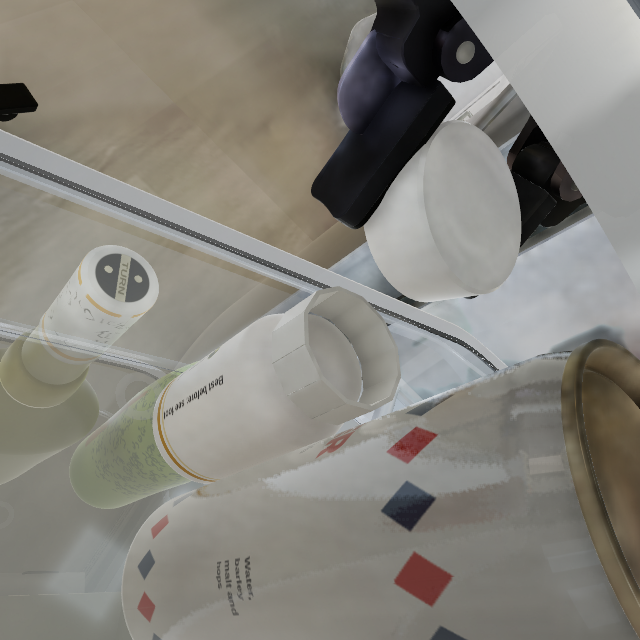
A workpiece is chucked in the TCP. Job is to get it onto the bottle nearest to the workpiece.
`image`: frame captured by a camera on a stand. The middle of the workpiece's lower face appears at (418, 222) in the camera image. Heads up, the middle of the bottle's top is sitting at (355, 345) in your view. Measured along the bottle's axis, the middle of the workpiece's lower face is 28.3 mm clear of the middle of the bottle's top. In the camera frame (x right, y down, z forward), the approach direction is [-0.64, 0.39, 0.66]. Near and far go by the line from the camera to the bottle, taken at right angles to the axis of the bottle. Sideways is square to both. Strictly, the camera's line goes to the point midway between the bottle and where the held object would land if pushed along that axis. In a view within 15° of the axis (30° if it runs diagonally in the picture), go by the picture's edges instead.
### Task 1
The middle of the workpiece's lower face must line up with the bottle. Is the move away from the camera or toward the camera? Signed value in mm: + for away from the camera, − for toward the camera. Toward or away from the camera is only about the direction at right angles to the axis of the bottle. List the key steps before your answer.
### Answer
Leading end at (418, 222), bottle at (355, 345)
Gap along the axis ≈ 28.3 mm
Pushed straight on, it lands at (349, 269)
Its miss has a component of 34.0 px away from the camera
Scale that way ≈ 2.06 px/mm
Offset = 34.0 / 2.06 = 16.5 mm
Answer: -16.5
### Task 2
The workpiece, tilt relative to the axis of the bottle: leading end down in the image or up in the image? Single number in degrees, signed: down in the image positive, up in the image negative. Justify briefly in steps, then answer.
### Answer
Leading end at (418, 222)
10 mm back along its center line: (448, 214)
If it were straight, that would be at (447, 202)
The difference has a component of 10.6 px down in the image
At about 3.83 px/mm, that's 10.6 / 3.83 = 2.8 mm
Its tail end leans asin(2.8 / 10) = 16° that way, so its leading end points up in the image
Answer: -16
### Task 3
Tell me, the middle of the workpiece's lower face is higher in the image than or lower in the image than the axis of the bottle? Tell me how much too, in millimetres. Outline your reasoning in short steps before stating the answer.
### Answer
Leading end at (418, 222), bottle at (355, 345)
Gap along the axis ≈ 28.3 mm
Pushed straight on, it lands at (349, 269)
Its miss has a component of 68.3 px up in the image
Scale that way ≈ 3.36 px/mm
Offset = 68.3 / 3.36 = 20.3 mm
Answer: Higher, 20.3 mm
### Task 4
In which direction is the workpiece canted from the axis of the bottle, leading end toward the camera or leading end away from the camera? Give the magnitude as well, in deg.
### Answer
Away, 11°
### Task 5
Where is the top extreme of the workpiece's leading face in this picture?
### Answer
(392, 143)
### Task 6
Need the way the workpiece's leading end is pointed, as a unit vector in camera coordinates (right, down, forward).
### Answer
[-0.64, 0.08, 0.76]
